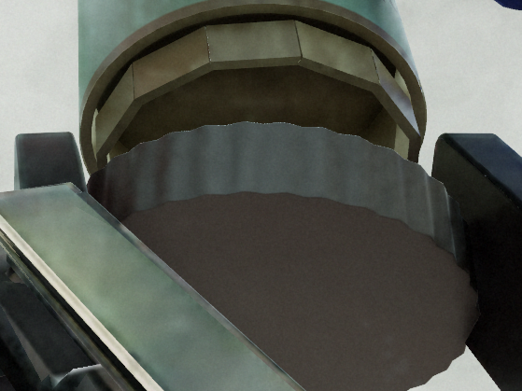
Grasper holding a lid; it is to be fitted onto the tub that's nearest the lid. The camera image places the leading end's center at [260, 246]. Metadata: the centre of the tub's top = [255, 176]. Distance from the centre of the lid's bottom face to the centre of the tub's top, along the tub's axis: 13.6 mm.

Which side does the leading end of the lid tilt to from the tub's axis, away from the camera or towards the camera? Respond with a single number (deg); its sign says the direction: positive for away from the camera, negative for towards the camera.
-5
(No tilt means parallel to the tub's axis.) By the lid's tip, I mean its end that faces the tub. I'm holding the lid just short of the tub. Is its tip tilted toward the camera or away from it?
Toward the camera.
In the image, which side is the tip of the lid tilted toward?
Right
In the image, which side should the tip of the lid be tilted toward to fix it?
Left
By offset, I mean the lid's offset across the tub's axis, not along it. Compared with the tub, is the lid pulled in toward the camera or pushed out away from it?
Pulled in
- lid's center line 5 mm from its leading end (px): [260, 281]
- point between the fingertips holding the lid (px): [245, 198]
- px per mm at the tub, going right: 7.7
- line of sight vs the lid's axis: 55°
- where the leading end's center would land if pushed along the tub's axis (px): [248, 167]
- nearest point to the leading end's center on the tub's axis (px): [267, 256]
